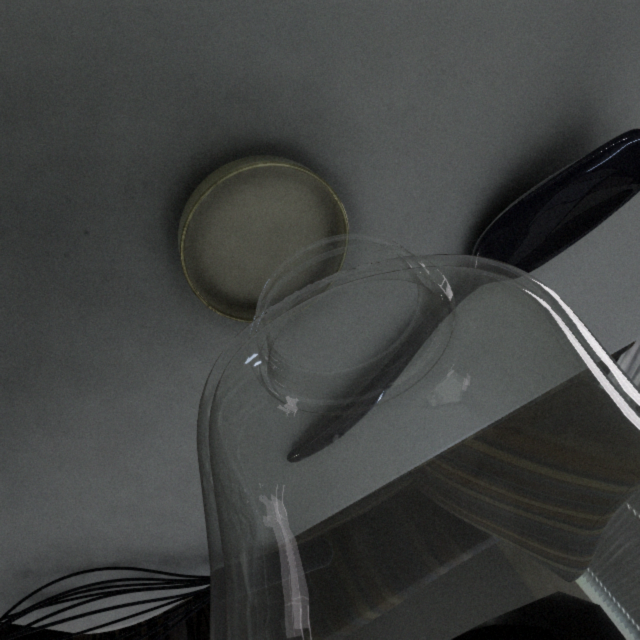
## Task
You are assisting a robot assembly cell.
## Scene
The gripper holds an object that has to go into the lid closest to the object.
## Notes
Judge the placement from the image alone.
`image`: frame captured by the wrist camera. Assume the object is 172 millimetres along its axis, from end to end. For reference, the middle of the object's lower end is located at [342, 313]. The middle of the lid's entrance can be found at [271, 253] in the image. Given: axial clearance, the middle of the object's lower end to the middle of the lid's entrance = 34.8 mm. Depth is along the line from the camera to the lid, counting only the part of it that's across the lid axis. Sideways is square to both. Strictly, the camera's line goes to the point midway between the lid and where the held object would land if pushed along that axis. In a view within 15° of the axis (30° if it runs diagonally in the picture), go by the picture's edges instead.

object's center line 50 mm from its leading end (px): [397, 441]
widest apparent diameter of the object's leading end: 175 px
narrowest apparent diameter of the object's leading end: 135 px
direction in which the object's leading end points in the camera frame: [-0.20, -0.61, 0.77]
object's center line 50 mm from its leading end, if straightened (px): [432, 429]
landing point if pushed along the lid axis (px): [306, 266]

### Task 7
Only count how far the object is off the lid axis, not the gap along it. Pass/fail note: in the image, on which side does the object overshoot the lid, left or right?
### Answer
Right

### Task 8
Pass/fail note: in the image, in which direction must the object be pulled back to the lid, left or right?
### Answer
Left

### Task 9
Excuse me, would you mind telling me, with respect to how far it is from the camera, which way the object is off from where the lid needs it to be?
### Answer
Too far from the camera

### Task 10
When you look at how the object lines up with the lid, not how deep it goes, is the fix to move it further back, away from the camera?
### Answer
No

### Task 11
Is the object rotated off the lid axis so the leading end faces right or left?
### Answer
right
